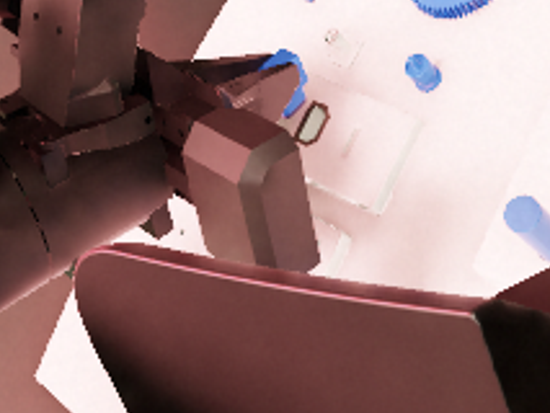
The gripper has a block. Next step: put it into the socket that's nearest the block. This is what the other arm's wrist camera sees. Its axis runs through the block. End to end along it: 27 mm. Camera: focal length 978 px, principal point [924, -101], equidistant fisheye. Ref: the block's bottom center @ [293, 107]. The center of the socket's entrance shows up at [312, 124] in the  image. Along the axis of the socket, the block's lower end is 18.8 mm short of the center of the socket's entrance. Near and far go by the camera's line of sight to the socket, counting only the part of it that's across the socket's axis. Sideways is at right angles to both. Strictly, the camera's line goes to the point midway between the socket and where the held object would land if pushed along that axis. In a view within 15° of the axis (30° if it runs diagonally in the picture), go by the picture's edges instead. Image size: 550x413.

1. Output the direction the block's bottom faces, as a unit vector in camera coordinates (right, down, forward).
[-0.07, 0.84, 0.53]
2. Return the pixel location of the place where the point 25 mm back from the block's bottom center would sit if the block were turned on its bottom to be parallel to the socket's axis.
[266, 81]
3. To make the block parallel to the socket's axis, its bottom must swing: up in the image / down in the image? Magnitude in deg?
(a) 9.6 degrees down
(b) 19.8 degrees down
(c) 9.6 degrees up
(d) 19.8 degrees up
d
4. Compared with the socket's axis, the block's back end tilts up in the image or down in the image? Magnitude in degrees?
Up, 19.8 degrees
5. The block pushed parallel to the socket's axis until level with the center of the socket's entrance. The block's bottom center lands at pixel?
[313, 124]
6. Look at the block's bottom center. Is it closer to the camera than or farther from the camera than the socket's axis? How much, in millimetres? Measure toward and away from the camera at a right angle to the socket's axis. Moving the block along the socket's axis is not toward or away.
Closer, 0.5 mm
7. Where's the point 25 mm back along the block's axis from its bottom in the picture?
[276, 67]
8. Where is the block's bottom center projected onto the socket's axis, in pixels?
[293, 106]
